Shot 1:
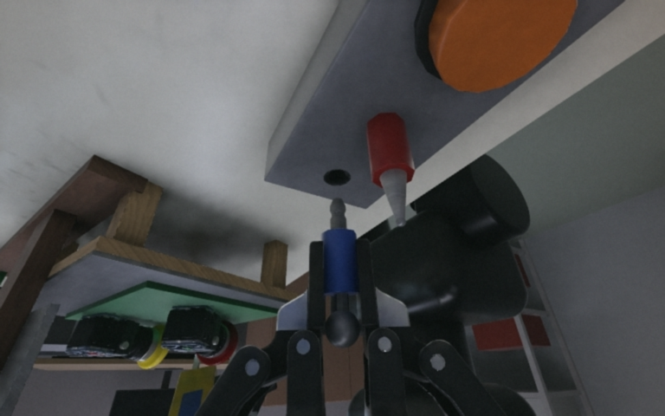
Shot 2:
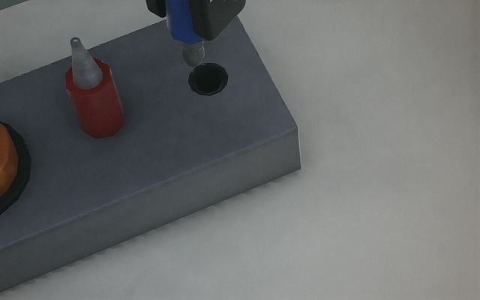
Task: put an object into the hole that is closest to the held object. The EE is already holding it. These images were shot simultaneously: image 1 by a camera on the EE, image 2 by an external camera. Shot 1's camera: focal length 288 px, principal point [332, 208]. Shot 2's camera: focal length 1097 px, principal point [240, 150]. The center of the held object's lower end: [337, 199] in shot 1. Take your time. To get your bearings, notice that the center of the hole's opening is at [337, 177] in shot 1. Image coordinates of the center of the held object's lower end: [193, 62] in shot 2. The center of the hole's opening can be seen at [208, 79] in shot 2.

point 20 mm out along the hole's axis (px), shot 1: [338, 208]
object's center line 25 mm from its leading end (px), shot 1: [339, 247]
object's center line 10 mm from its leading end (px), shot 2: [192, 43]
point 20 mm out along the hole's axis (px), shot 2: [202, 47]
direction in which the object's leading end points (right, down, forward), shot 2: [0.00, 0.62, 0.79]
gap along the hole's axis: 18 mm
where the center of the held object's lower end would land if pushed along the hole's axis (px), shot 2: [199, 90]
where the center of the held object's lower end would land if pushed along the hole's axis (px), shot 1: [336, 171]

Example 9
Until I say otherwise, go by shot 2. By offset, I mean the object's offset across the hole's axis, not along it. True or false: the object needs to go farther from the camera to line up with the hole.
True

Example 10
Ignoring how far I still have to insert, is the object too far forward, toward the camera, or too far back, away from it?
It's too far forward.

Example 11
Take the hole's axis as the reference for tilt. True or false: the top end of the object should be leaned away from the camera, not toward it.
False

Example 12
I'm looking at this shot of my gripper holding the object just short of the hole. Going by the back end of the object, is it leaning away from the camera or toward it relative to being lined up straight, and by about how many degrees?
Away from the camera, 6°

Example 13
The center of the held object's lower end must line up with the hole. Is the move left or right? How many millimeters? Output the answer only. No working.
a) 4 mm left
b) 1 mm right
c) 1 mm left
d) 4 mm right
d

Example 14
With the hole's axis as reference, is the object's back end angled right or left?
right

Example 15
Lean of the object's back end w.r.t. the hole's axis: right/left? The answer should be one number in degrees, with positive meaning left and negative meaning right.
-6
